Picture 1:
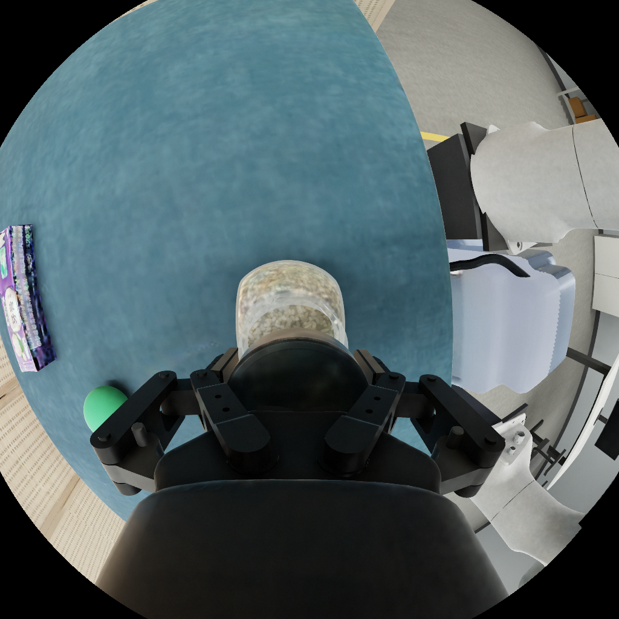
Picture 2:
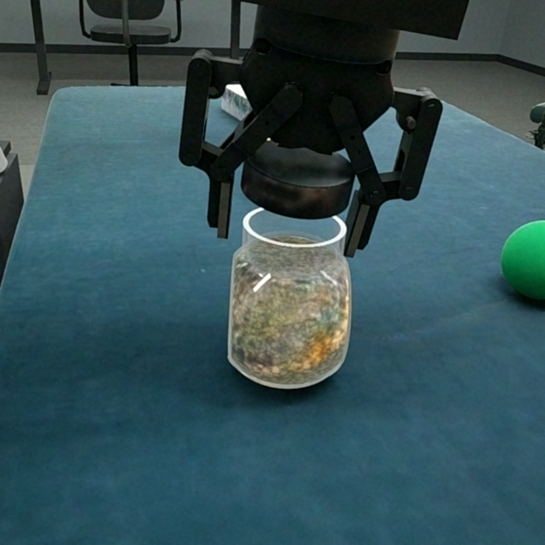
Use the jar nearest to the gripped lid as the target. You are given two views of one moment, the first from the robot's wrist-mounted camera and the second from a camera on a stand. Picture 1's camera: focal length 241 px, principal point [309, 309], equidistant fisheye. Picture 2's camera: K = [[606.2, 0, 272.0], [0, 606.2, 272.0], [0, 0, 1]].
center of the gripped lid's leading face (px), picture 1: [297, 390]
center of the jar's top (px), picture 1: [294, 354]
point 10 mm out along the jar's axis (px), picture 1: [295, 362]
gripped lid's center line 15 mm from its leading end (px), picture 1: [298, 405]
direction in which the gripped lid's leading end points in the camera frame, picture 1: [-0.05, -0.12, 0.99]
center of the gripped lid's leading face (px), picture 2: [294, 192]
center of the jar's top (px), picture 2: [294, 224]
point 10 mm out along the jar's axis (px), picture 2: [296, 208]
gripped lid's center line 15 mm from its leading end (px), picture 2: [299, 169]
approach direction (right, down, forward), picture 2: [-0.06, 0.88, 0.47]
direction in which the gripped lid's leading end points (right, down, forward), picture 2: [-0.15, 0.81, 0.56]
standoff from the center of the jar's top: 14.9 mm
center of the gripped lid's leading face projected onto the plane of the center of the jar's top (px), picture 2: [293, 215]
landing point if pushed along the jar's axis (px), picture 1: [295, 376]

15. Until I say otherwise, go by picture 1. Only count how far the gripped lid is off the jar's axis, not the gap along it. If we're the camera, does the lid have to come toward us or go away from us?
toward us

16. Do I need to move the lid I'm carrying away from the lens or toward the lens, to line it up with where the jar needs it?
I need to move it toward the lens.

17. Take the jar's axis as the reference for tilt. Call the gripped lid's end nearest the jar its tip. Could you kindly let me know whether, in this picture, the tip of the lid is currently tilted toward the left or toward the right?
The tip is tilted toward the right.

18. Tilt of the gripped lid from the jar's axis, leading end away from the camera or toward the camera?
away

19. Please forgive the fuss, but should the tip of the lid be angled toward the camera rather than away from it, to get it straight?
Yes

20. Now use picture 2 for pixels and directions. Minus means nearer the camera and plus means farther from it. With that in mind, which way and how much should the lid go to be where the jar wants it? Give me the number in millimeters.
-13.7 mm

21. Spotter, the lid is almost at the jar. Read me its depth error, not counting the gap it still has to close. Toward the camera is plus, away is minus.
-13.7 mm
